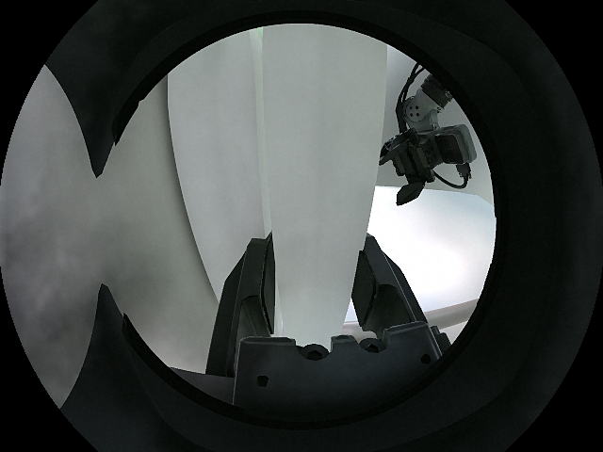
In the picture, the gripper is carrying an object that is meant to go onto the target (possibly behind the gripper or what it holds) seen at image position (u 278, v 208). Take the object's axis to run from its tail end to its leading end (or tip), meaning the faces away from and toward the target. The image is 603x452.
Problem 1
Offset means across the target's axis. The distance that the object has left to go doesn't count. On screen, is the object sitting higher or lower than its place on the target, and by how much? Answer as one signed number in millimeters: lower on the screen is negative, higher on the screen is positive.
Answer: +6.8 mm
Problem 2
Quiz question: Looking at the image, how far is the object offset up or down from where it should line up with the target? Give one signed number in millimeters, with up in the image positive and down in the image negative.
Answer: +6.8 mm
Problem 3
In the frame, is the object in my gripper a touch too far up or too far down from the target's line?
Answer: up
